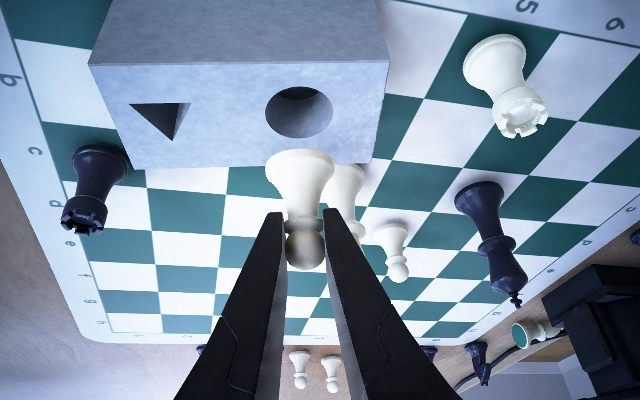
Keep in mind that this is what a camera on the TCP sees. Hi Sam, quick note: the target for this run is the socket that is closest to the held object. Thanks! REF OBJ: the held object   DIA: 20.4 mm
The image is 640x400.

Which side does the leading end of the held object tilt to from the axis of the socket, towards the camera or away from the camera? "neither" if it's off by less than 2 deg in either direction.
Towards
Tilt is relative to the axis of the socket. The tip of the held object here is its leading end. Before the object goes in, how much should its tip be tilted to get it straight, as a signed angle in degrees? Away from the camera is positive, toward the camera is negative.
+14°
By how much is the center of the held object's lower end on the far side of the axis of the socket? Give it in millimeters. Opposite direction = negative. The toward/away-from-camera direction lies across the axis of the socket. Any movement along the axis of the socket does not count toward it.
4.2
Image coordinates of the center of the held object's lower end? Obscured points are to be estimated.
(299, 163)
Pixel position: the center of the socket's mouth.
(299, 114)
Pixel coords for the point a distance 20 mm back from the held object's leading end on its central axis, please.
(303, 226)
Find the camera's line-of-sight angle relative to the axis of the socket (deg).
42 deg
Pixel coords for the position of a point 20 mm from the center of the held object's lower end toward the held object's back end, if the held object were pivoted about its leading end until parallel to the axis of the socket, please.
(303, 218)
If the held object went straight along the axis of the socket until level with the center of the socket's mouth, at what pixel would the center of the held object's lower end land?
(297, 124)
